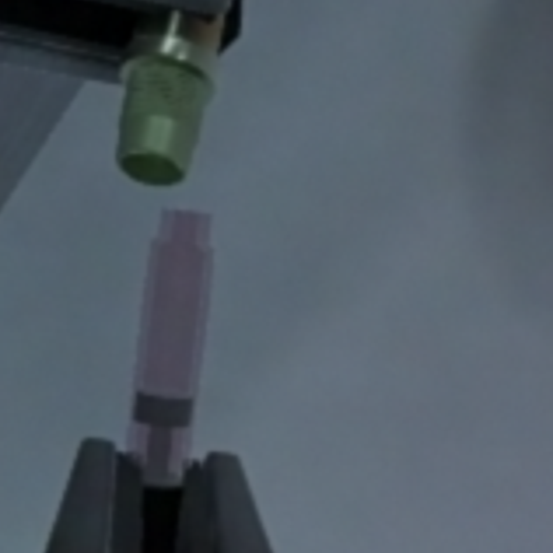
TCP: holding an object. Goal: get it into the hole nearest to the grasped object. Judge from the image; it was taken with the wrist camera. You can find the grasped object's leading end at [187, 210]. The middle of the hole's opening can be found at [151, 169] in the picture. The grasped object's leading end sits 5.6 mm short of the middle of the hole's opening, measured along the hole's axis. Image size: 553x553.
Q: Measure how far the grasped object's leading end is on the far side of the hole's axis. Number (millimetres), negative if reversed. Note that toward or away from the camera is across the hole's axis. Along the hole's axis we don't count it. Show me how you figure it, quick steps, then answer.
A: Leading end at [187, 210], hole at [151, 169]
Gap along the axis ≈ 5.6 mm
Pushed straight in, it lands at [196, 161]
Its miss has a component of 17.5 px nearer to the camera
Scale that way ≈ 4.18 px/mm
Offset = 17.5 / 4.18 = 4.2 mm
So: -4.2
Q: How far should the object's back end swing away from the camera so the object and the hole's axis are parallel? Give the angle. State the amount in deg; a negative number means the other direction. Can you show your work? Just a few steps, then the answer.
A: If it were straight, the object would be seen about 66° from end-on
It's seen about 91° from end-on
Its back end leans 91 - 66 = 25° further from the camera, so its leading end points nearer to the camera
So: -25
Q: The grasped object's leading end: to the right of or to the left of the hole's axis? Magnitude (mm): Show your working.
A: Leading end at [187, 210], hole at [151, 169]
Gap along the axis ≈ 5.6 mm
Pushed straight in, it lands at [196, 161]
Its miss has a component of 43.0 px to the right
Scale that way ≈ 9.17 px/mm
Offset = 43.0 / 9.17 = 4.7 mm
So: right, 4.7 mm
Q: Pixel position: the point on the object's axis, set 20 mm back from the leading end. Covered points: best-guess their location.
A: [165, 395]
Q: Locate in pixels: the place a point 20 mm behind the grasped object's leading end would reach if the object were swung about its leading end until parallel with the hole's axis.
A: [153, 389]
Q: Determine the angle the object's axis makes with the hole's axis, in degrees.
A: 25 deg
